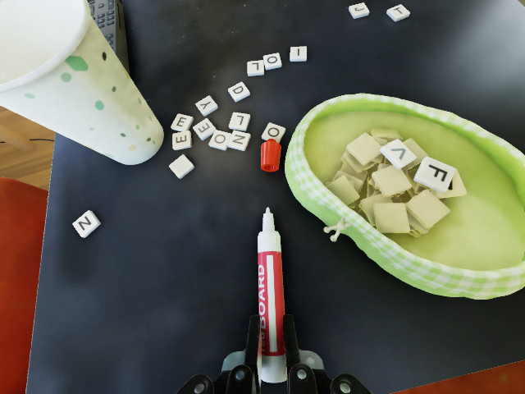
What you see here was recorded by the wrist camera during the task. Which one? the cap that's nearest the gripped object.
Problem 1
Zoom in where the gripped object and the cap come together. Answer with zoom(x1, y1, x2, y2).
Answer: zoom(220, 140, 340, 260)
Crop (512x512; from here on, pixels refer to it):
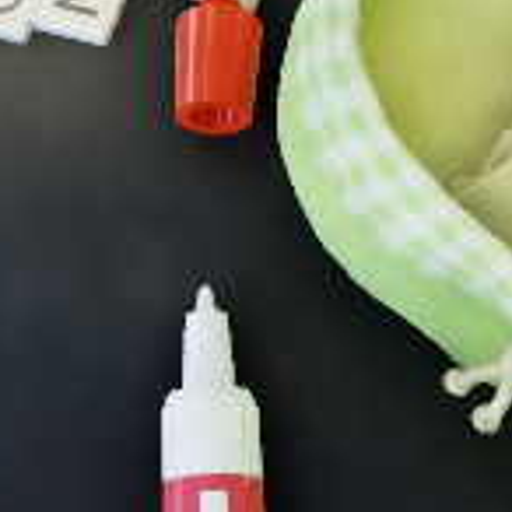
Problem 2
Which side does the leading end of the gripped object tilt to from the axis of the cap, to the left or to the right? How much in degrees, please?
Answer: Left, 5°
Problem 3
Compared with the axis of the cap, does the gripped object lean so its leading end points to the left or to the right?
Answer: Left
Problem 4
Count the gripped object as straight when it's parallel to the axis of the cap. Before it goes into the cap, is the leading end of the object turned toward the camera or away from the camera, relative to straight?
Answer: away
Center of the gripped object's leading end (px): (205, 287)
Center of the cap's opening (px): (213, 118)
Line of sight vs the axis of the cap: 64°
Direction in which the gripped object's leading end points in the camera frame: [-0.03, -0.91, 0.42]
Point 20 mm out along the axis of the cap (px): (207, 206)
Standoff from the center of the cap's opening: 37 mm
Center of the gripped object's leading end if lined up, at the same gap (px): (202, 286)
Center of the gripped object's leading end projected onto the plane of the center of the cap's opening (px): (215, 119)
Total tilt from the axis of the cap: 8°
